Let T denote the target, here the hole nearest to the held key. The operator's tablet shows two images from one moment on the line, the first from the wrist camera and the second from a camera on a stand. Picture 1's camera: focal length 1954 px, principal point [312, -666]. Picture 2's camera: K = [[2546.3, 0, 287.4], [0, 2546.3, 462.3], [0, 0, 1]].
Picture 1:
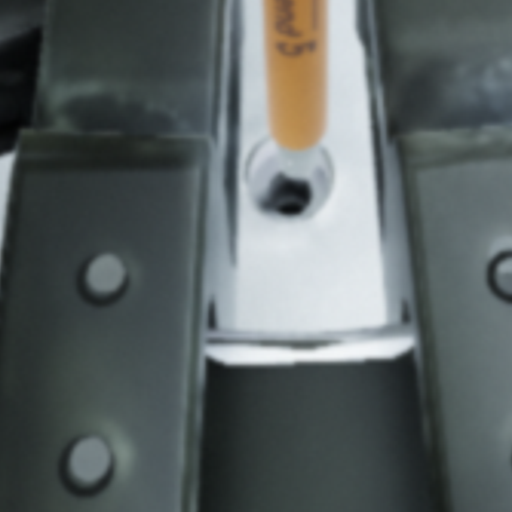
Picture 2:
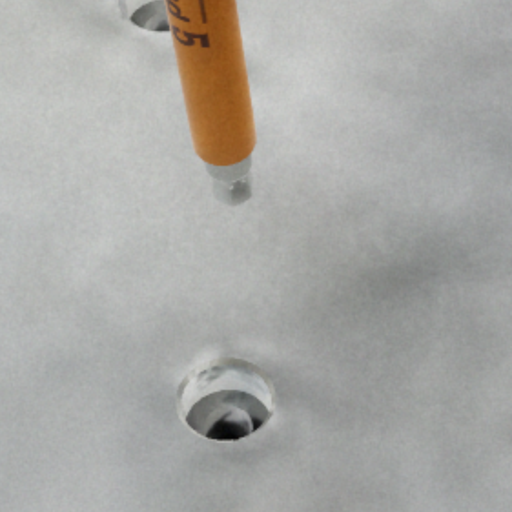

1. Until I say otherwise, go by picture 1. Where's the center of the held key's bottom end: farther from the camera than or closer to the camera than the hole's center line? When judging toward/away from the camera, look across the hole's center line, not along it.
Closer

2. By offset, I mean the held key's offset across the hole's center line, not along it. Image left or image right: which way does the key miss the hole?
Image right

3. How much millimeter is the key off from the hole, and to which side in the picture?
1.4 mm to the right

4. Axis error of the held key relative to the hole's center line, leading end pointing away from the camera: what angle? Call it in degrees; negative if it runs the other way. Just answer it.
-5.3

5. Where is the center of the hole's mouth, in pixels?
[288, 176]

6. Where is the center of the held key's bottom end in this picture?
[298, 164]

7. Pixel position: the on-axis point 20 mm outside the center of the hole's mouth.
[285, 121]

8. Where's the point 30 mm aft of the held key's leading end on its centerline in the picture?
[295, 44]

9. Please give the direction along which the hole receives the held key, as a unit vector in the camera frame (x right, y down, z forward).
[0.01, 0.69, 0.73]

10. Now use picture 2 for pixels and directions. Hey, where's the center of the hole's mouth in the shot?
[225, 399]

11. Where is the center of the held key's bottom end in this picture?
[233, 193]

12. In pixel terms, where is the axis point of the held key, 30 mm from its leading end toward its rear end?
[208, 44]

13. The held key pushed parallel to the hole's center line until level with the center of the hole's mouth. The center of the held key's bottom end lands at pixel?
[244, 338]

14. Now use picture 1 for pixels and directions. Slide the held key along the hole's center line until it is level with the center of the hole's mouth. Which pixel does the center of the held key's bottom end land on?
[302, 247]

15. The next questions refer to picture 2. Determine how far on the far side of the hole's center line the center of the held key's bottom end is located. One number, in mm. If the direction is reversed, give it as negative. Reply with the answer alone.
9.4

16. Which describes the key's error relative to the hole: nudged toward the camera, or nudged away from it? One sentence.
It's nudged away from the camera.
